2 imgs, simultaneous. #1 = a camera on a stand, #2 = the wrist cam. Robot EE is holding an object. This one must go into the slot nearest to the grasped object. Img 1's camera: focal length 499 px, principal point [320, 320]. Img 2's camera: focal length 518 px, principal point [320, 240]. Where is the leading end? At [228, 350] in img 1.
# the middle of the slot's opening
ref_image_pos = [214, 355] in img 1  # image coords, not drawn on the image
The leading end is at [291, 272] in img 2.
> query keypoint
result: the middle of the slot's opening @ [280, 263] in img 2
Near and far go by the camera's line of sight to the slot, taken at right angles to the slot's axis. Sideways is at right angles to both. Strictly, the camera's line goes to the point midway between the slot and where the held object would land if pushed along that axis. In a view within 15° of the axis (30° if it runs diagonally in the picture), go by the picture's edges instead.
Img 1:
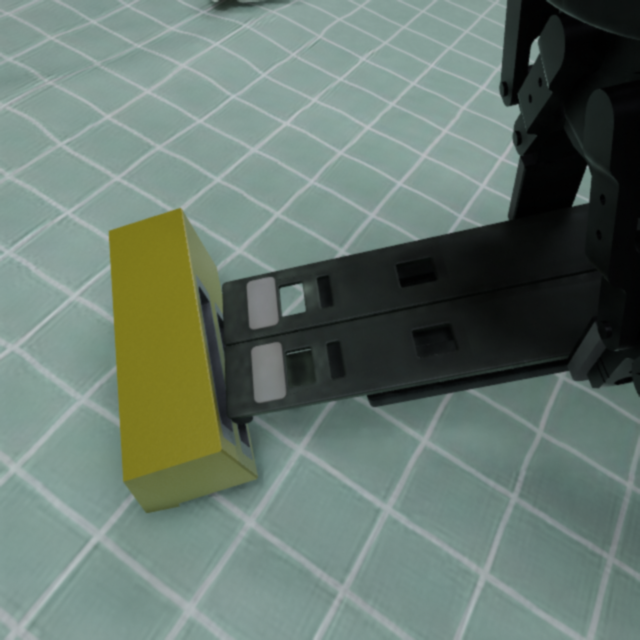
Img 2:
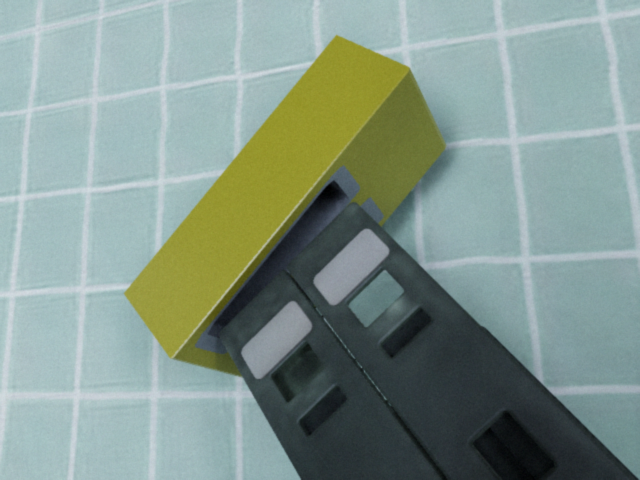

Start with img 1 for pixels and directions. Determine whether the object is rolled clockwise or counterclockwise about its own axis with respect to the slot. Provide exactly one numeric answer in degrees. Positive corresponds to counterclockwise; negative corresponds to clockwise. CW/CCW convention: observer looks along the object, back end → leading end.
1

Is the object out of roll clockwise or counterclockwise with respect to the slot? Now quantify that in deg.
counterclockwise, 1 deg

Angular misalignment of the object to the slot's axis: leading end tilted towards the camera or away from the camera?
away
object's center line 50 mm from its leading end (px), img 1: [350, 325]
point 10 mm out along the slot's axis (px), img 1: [238, 347]
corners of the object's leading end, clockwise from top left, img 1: [221, 282], [229, 294], [235, 425], [226, 418]
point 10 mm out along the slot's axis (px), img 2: [299, 280]
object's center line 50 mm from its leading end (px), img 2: [387, 397]
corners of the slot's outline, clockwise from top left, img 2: [332, 178], [350, 198], [232, 342], [205, 333]
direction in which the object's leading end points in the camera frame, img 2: [-0.53, -0.61, 0.60]
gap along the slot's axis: 6 mm
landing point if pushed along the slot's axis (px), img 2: [281, 262]
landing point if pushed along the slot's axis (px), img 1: [214, 354]
